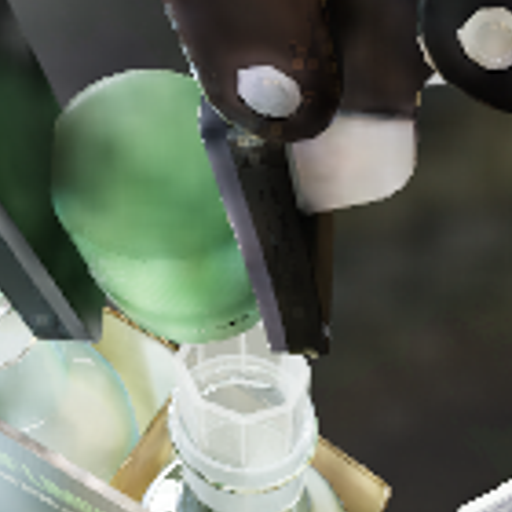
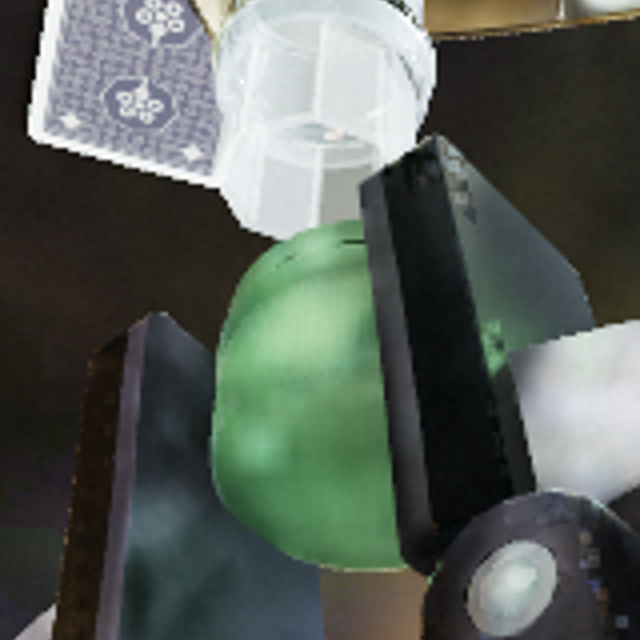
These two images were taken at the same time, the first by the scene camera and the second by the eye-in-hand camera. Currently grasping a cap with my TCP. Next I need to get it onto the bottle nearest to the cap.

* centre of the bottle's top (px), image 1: (243, 366)
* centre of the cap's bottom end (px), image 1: (196, 259)
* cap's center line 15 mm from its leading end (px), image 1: (163, 183)
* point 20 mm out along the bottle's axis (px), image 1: (241, 279)
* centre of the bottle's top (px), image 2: (313, 184)
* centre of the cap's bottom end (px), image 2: (368, 329)
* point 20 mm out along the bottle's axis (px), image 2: (300, 342)
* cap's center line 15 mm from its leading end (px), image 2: (371, 448)
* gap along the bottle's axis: 20 mm
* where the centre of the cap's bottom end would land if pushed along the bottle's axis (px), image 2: (373, 174)
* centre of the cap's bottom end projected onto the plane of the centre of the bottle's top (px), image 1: (205, 348)
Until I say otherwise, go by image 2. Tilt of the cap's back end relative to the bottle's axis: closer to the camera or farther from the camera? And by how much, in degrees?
closer, 14 deg
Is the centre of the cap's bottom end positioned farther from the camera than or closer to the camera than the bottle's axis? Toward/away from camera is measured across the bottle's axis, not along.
closer
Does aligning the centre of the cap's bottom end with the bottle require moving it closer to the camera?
no
